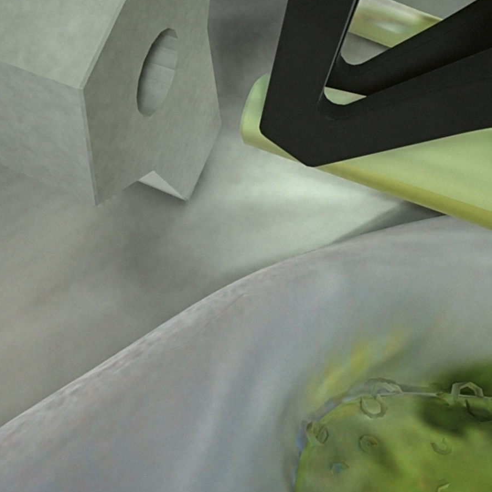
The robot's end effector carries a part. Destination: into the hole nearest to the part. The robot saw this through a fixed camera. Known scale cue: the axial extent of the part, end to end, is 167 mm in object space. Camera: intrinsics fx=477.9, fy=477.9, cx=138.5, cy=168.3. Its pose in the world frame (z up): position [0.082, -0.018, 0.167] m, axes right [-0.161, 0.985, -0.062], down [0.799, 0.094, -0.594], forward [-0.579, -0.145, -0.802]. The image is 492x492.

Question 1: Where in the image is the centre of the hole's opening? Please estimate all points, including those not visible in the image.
(158, 74)

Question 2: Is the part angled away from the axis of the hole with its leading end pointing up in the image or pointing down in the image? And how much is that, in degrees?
0°

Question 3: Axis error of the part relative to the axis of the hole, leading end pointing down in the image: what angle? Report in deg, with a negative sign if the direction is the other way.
0

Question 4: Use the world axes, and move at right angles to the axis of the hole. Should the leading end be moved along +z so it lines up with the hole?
Yes

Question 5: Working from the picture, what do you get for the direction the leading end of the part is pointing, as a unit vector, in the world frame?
[-0.32, -0.95, 0.02]

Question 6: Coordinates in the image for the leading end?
(248, 104)

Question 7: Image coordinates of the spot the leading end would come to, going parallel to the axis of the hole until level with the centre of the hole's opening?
(161, 76)

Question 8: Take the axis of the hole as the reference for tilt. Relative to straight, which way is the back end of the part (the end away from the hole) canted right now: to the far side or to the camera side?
Far side

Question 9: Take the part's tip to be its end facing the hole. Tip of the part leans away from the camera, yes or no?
No

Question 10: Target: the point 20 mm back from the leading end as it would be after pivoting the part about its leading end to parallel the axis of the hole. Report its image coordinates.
(336, 133)

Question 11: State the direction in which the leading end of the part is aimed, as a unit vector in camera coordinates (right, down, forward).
[-0.88, -0.36, 0.30]

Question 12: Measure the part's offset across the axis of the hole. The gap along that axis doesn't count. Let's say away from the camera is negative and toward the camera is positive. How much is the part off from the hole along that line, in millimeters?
-2 mm
